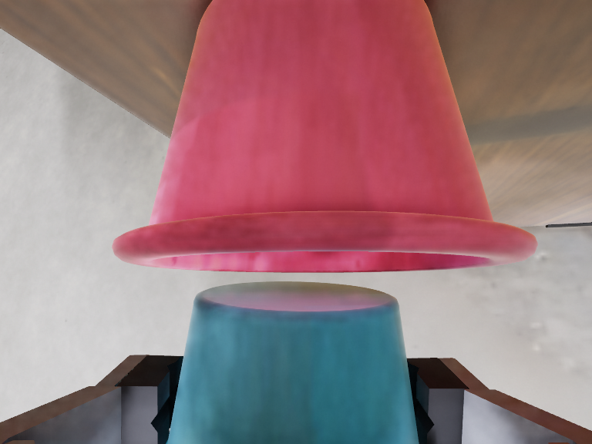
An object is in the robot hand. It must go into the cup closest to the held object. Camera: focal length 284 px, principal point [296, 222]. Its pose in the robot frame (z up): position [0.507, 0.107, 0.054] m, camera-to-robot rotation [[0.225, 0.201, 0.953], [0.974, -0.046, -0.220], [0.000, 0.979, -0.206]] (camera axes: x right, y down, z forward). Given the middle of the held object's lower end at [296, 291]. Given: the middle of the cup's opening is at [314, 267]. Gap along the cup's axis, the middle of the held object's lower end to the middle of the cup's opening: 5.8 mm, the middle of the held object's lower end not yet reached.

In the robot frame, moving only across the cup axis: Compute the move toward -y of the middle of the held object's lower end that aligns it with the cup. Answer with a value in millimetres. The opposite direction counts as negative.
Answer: -9.7
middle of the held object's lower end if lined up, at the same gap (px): [315, 296]
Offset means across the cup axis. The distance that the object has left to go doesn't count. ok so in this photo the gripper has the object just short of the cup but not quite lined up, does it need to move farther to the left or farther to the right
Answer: farther to the right
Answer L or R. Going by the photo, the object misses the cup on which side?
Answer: L
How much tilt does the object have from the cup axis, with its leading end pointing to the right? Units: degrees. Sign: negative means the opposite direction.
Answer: +1
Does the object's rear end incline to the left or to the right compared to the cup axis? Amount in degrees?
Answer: 1 deg left
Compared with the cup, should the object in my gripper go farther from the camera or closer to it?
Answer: It should go closer to the camera.
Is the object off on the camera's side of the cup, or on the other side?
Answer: the other side
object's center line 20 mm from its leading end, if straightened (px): [296, 365]
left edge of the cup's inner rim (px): [169, 267]
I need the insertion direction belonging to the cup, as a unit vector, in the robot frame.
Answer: [0.00, 0.00, -1.00]
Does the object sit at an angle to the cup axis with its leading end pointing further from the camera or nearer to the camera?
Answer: nearer
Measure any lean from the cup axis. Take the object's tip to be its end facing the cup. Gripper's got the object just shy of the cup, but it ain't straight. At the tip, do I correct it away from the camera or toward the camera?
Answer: Away
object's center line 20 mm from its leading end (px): [295, 362]
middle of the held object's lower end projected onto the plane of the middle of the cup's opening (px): [296, 271]
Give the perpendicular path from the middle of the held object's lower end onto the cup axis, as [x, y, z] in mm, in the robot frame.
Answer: [-25.3, 9.7, 0.0]
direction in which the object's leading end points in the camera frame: [0.02, -1.00, 0.10]
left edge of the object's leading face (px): [201, 289]
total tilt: 6 deg
